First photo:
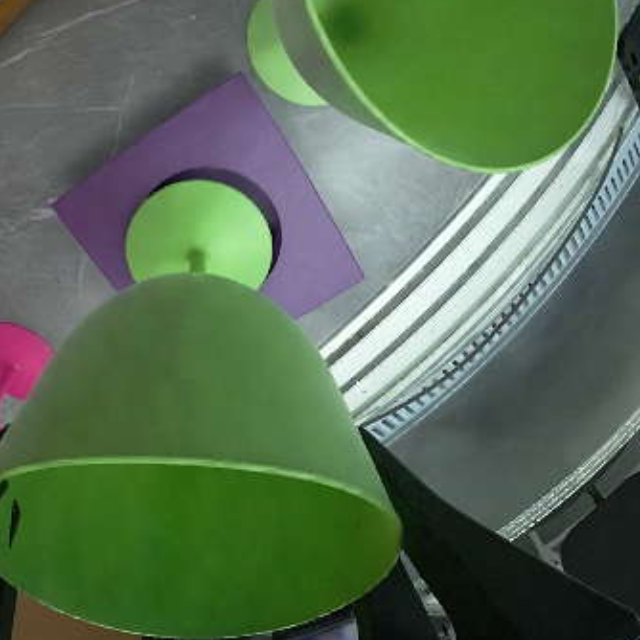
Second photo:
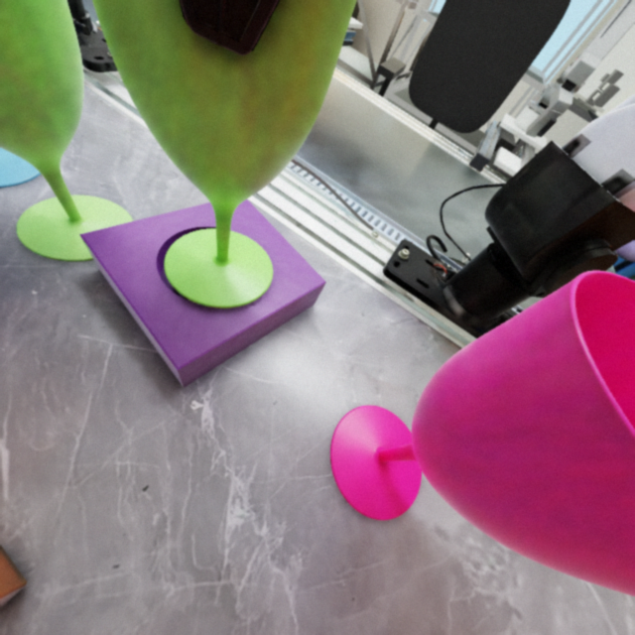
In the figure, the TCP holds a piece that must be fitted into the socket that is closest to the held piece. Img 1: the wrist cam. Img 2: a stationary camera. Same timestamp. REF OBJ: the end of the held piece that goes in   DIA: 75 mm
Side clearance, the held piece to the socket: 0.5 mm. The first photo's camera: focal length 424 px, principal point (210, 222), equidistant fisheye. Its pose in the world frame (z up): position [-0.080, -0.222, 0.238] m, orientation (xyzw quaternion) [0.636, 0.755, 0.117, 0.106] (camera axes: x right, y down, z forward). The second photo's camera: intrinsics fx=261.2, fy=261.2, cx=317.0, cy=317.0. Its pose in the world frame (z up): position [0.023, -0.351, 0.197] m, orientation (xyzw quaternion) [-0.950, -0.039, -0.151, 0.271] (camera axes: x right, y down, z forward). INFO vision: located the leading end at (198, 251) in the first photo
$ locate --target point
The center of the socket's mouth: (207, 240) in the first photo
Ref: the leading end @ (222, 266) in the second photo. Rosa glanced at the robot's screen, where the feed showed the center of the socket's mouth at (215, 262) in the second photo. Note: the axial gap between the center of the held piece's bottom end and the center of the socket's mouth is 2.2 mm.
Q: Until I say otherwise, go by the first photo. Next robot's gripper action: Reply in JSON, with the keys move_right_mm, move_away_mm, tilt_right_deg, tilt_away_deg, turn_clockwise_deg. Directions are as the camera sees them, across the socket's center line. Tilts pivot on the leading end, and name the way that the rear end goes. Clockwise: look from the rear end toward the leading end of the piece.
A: {"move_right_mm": 4.2, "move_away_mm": -5.4, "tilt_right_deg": -1, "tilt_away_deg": 0, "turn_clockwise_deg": 0}
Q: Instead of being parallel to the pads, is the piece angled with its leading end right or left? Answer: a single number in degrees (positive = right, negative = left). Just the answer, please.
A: 1
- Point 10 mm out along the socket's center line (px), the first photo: (207, 247)
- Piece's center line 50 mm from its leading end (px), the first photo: (195, 298)
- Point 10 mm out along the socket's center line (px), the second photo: (214, 253)
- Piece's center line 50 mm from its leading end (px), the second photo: (223, 209)
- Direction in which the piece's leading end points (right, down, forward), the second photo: [-0.31, 0.51, 0.80]
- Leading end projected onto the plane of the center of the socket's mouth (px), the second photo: (222, 268)
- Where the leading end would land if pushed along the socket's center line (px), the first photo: (198, 249)
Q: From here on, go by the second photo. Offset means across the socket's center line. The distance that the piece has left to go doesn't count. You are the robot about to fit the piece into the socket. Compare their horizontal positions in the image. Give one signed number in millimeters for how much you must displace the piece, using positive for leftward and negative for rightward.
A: +5 mm
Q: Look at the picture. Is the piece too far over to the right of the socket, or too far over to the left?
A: right
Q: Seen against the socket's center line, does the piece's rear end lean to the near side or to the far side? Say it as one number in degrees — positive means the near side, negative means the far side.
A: -1
